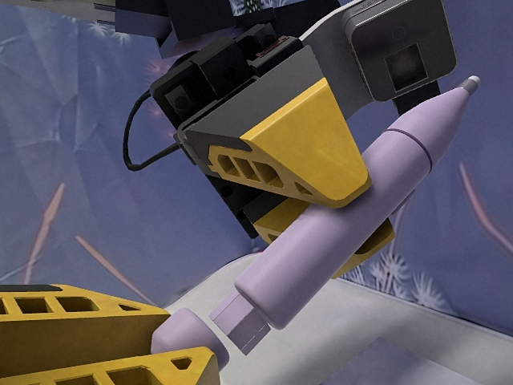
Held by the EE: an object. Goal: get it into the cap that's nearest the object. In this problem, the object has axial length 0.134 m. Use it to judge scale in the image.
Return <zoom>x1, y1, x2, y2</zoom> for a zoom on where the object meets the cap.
<zoom>100, 155, 330, 385</zoom>
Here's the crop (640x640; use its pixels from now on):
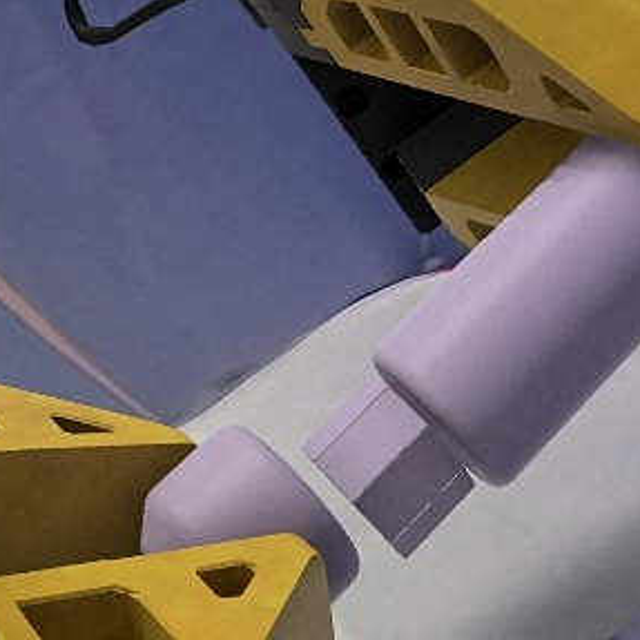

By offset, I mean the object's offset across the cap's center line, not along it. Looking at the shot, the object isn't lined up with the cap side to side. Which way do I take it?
Left

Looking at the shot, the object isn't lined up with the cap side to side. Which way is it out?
Right

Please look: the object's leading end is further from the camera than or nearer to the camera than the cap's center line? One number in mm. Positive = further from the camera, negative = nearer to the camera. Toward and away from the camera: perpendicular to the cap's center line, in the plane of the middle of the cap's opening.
+4.8

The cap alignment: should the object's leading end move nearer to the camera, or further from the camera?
Nearer

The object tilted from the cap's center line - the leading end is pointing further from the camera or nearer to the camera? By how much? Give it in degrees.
9 deg further

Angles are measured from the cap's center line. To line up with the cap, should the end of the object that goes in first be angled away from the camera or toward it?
toward

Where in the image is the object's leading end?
[352, 503]

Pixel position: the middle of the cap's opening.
[296, 492]

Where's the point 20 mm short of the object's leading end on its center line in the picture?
[476, 375]

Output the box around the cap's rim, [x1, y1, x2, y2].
[239, 428, 356, 557]

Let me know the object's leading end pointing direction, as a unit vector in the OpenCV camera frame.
[-0.70, 0.66, -0.26]

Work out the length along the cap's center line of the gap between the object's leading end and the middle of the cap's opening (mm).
4.3

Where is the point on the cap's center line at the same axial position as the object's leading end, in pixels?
[325, 464]

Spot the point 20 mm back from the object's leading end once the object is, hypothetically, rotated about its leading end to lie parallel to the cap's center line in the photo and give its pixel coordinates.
[473, 380]

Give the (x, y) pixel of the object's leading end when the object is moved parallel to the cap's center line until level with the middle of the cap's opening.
[324, 532]
